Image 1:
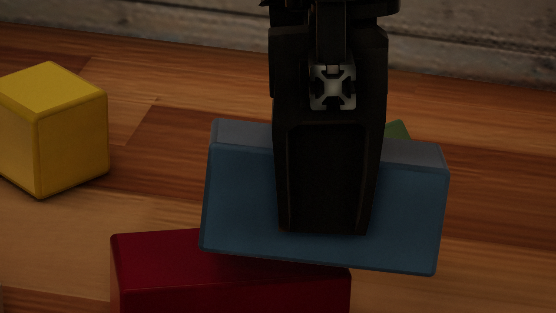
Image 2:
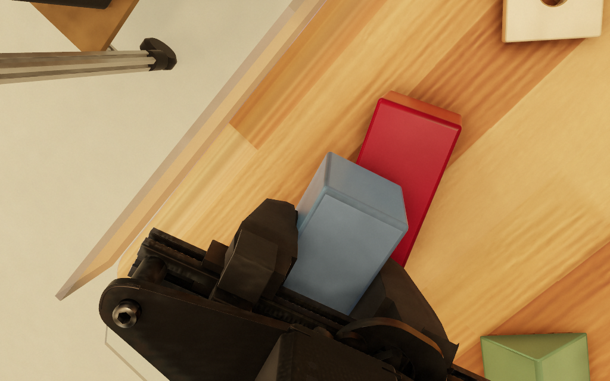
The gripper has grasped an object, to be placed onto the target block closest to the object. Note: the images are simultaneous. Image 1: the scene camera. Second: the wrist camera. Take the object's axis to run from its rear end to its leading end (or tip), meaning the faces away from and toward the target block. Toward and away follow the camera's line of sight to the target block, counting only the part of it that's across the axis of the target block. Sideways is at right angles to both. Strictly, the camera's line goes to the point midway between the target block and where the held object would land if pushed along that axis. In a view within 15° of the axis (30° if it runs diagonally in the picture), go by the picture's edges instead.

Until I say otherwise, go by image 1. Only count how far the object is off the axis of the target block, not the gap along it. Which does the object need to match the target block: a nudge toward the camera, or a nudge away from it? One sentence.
It needs a nudge away from the camera.

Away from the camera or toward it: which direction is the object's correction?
Away from the camera.

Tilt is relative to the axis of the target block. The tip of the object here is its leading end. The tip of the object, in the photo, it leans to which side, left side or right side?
left

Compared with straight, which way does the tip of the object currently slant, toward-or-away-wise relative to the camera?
Toward the camera

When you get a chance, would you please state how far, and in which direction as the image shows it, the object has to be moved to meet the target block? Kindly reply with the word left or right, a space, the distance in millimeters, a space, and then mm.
left 22 mm

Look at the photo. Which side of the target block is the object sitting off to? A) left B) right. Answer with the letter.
B
